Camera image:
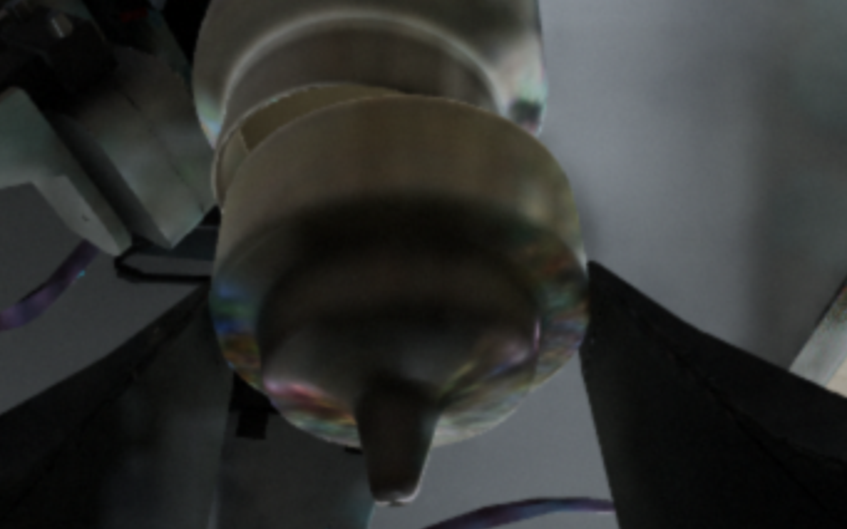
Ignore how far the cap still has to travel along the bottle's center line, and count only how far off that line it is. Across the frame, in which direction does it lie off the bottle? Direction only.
right
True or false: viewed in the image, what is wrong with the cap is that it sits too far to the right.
True
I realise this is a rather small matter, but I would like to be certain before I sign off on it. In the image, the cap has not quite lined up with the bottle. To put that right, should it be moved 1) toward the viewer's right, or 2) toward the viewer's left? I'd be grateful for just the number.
2
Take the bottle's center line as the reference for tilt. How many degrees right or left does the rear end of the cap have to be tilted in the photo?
3° left.
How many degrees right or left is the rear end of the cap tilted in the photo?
3° right.
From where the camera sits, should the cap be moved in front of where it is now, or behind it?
behind
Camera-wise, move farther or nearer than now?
Farther
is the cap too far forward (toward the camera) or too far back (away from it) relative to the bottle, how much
too far forward, 2.8 mm
